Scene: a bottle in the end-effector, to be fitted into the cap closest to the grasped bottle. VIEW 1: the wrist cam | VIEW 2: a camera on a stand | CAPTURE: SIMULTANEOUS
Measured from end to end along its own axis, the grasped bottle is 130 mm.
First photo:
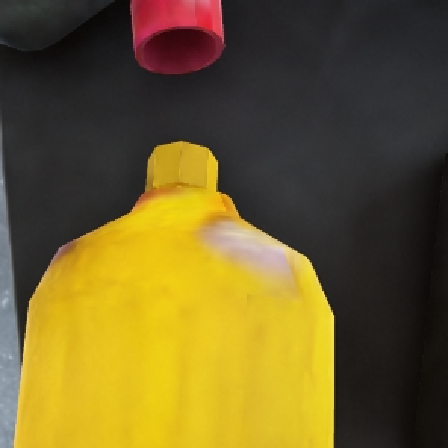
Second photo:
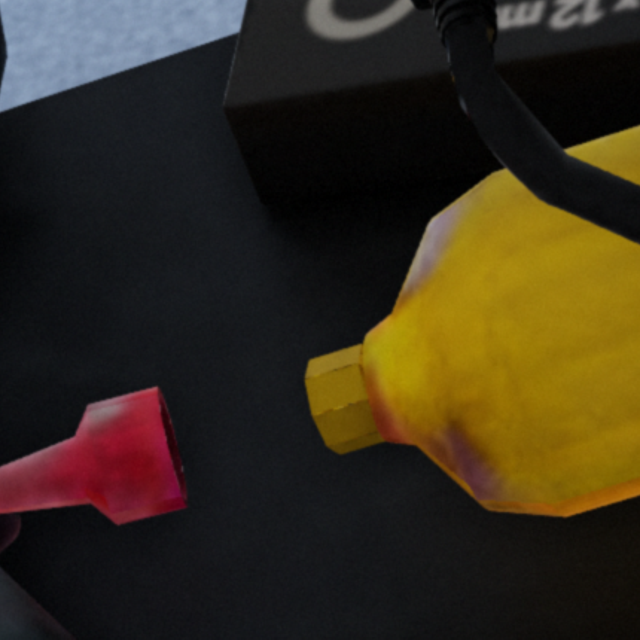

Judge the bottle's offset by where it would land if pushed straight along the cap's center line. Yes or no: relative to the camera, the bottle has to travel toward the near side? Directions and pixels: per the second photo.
No
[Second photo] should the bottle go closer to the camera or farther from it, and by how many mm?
farther from the camera, 1.8 mm
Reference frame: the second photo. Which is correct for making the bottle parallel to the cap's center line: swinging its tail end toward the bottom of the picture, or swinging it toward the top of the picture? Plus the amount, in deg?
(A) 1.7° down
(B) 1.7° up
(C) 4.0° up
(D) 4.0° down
D
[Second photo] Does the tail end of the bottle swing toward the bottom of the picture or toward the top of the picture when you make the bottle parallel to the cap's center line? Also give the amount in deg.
4.0° down
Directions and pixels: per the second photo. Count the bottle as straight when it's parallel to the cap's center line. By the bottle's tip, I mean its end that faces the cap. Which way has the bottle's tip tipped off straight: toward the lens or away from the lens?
Away from the lens, by 15.2°.
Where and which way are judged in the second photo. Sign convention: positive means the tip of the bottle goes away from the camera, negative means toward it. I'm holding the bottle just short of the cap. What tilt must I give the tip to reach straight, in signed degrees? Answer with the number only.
-15.2
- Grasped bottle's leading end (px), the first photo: (183, 161)
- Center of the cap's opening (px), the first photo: (179, 51)
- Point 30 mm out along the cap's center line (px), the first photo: (187, 188)
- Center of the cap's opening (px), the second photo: (171, 447)
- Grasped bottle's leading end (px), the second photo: (324, 407)
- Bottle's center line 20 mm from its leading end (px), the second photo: (444, 370)
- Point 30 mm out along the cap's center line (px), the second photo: (360, 404)
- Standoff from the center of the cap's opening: 24.6 mm
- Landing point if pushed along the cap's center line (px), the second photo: (169, 442)
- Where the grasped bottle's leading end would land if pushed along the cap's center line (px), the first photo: (176, 46)
